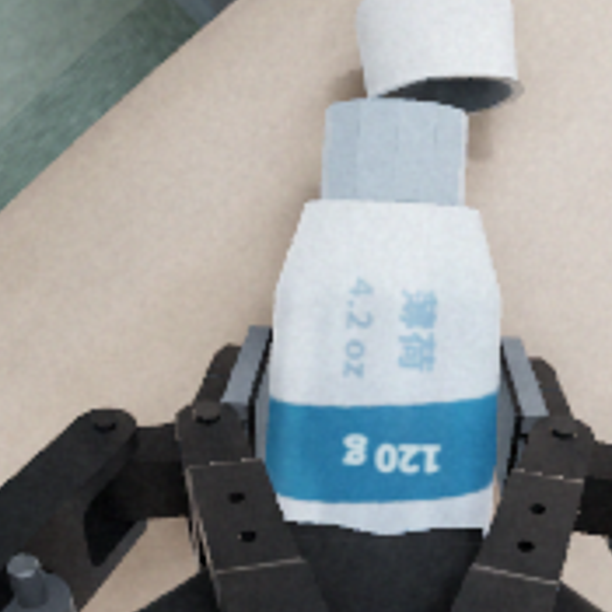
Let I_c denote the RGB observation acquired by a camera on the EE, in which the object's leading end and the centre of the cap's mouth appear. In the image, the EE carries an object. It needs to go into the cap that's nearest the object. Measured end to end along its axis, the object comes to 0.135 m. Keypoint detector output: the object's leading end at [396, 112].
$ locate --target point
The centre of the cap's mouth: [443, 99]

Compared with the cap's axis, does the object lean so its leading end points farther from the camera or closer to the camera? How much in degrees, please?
Closer, 4°
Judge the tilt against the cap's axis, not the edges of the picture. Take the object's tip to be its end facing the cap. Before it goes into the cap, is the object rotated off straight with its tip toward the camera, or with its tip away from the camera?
It's rotated with its tip toward the camera.
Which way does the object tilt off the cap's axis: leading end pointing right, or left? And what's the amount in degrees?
Right, 8°
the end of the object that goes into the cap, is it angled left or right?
right
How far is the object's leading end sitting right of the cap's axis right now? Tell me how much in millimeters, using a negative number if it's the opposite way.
-11.4
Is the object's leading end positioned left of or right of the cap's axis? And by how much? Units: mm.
Left, 11.4 mm
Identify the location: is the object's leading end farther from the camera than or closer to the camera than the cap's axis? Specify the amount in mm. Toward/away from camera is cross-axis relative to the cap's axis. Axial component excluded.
Unclear from this view: probably between 19.0 mm closer and 5.0 mm closer. A closer look or another angle would help.
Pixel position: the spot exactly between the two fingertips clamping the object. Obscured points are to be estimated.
[383, 375]
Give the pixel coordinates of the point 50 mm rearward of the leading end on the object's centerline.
[386, 331]
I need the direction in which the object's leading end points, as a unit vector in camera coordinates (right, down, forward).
[0.05, -0.98, 0.17]
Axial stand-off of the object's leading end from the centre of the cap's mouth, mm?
4.6 mm
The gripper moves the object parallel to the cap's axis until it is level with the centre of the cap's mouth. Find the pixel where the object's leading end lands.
[394, 93]
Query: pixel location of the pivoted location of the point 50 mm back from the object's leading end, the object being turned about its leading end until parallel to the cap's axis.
[417, 331]
